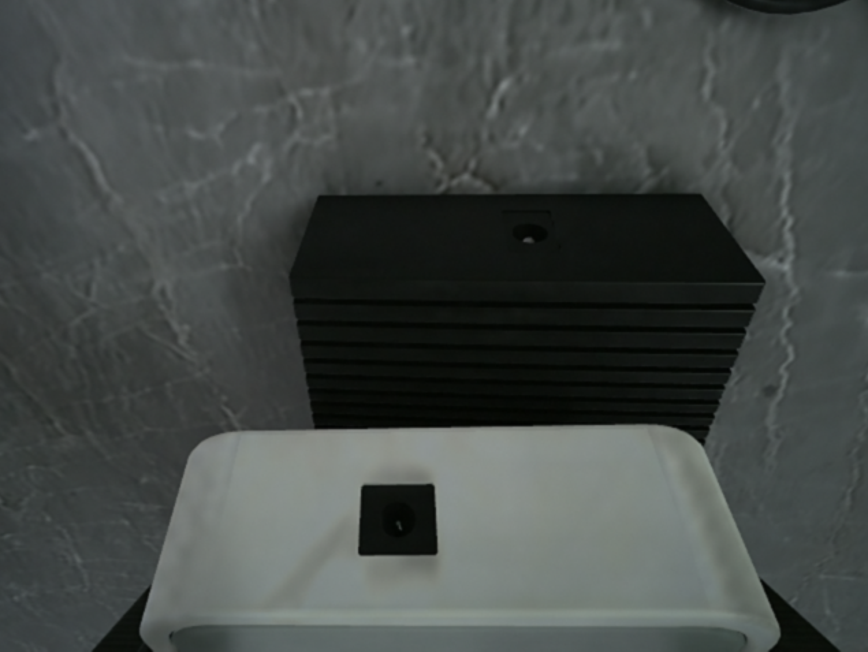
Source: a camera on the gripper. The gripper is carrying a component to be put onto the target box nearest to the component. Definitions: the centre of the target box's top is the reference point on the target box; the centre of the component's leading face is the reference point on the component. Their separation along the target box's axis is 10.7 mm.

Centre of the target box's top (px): [492, 555]
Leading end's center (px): [438, 576]
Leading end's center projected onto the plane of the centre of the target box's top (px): [439, 523]
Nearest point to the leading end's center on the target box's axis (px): [496, 609]
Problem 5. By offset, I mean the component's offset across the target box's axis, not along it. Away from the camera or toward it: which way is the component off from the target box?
toward
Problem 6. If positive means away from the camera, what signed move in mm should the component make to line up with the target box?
+11.0 mm
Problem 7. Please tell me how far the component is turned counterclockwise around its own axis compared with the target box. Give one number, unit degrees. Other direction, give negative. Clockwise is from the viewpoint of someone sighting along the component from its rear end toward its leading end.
0
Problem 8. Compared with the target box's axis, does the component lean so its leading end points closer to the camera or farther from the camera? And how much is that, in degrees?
Closer, 8 deg
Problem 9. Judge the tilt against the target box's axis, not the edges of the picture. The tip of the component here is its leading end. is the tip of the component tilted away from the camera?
no
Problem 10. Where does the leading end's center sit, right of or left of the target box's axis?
Left
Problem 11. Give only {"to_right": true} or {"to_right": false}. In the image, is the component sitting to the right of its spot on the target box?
{"to_right": false}
